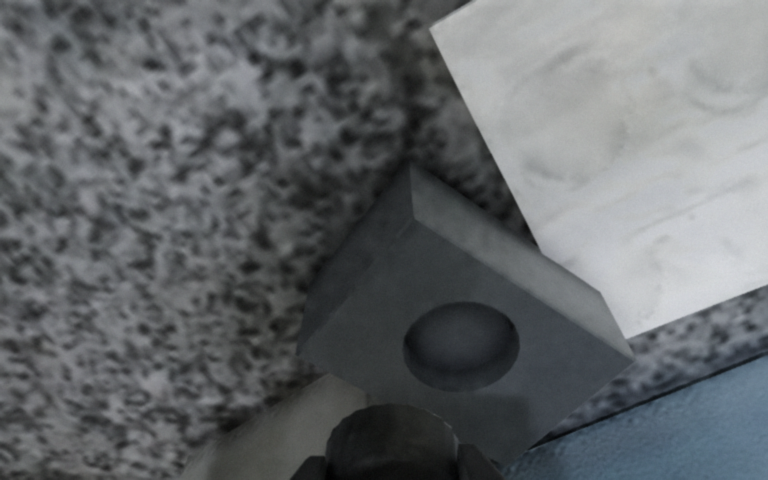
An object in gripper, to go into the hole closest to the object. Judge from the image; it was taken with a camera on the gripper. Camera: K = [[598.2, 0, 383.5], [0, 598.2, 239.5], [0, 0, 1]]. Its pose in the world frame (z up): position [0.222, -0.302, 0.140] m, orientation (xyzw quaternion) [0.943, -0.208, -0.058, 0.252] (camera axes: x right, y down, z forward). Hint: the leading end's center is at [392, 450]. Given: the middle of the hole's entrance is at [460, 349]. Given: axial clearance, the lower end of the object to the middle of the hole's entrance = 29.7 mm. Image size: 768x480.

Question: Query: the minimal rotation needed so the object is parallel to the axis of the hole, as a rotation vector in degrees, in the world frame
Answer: [1, 0, 0]
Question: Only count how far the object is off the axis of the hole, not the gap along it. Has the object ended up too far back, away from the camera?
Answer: No
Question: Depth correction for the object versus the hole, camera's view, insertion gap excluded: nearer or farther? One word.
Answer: farther
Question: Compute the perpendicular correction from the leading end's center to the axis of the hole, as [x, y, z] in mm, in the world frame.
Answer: [14.6, -7.0, 0.0]
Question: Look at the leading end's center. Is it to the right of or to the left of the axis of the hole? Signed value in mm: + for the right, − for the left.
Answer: -16.1
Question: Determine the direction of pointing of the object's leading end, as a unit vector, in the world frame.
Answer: [0.00, -0.02, -1.00]
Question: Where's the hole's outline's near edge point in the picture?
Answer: [458, 301]
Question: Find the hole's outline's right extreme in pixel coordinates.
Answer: [520, 344]
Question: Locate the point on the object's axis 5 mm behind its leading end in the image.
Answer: [392, 471]
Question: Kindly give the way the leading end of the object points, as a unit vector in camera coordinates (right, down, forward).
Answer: [0.01, -0.48, 0.88]
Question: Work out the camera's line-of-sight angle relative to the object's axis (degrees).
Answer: 48.1
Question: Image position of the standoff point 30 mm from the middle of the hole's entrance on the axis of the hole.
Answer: [477, 452]
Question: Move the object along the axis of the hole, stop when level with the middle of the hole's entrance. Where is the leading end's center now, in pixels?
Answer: [391, 348]
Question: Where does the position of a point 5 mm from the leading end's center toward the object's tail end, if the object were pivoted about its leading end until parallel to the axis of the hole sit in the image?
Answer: [392, 471]
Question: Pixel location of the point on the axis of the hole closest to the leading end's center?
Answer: [477, 451]
